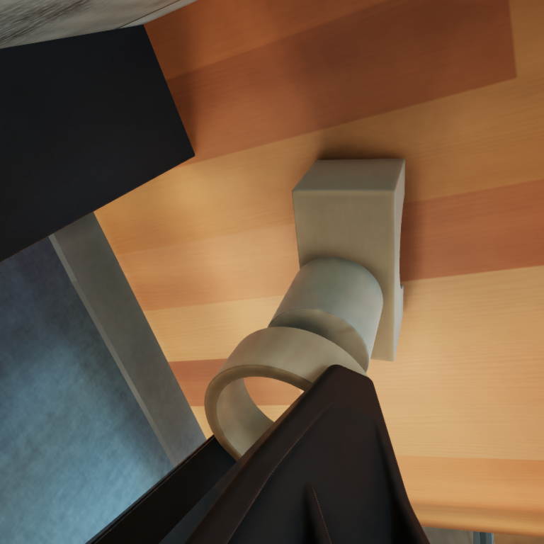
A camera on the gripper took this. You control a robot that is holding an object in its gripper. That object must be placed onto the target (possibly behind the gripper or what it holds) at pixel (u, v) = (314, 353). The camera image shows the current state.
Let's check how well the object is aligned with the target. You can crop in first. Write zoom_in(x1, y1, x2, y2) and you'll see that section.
zoom_in(180, 260, 390, 470)
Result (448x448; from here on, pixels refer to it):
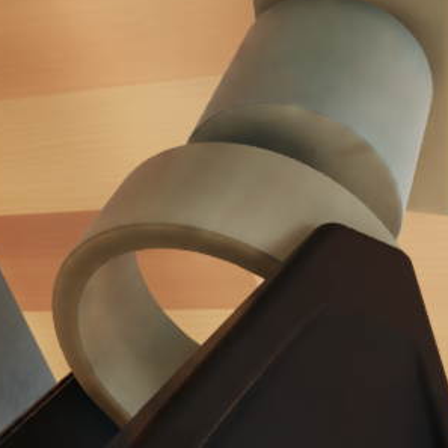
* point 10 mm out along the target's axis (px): [266, 252]
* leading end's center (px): [257, 277]
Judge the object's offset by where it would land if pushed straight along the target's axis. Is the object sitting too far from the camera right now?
Yes
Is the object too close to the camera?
No.
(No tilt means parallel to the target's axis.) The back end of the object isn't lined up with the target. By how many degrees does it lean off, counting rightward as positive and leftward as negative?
-5°
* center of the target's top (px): [287, 198]
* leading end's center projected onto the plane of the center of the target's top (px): [275, 229]
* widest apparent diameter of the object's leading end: 336 px
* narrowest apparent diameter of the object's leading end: 228 px
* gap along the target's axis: 9 mm
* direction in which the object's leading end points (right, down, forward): [0.39, -0.48, 0.79]
